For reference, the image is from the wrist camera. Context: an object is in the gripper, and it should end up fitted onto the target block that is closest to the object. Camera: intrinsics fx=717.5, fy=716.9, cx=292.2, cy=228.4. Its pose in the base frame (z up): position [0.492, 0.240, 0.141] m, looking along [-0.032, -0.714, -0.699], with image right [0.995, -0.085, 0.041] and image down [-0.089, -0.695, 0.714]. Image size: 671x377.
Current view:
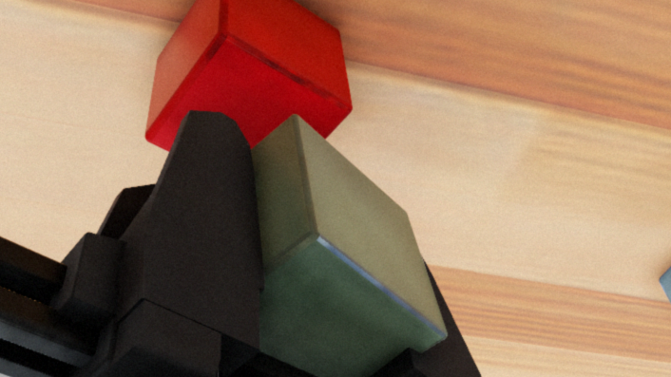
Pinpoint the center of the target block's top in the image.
(247, 126)

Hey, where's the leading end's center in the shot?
(289, 215)

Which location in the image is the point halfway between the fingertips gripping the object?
(273, 205)

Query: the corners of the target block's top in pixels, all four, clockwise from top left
(221, 30), (356, 110), (268, 204), (141, 142)

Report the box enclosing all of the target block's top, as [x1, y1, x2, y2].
[141, 30, 356, 204]

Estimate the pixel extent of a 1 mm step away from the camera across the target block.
4.2

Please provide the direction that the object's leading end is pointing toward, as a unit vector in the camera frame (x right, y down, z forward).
[-0.09, -0.65, 0.76]

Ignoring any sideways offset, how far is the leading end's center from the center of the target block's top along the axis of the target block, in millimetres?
24.4 mm

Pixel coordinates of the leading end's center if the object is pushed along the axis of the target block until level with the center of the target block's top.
(284, 126)

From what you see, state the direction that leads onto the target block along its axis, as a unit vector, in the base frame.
[0.00, 0.00, -1.00]

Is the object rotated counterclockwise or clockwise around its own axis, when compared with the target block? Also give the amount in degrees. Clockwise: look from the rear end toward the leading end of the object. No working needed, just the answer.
Clockwise, 12°

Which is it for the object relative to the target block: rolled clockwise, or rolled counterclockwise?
Clockwise

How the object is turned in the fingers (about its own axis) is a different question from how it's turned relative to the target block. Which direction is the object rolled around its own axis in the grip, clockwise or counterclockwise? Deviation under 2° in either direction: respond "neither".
Clockwise

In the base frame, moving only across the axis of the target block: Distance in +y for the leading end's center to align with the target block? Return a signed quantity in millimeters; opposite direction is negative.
0.8

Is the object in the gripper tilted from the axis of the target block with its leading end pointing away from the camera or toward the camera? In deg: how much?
Away, 5°

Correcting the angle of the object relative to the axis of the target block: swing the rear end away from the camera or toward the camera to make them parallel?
Away

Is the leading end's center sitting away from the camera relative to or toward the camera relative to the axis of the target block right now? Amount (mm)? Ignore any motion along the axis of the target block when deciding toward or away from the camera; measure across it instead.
Away, 0.2 mm

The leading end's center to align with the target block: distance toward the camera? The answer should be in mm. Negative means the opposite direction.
0.2

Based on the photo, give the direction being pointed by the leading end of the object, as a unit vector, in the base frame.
[-0.05, -0.08, -1.00]

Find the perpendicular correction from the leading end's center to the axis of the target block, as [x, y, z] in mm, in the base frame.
[-7.0, 0.8, 0.0]
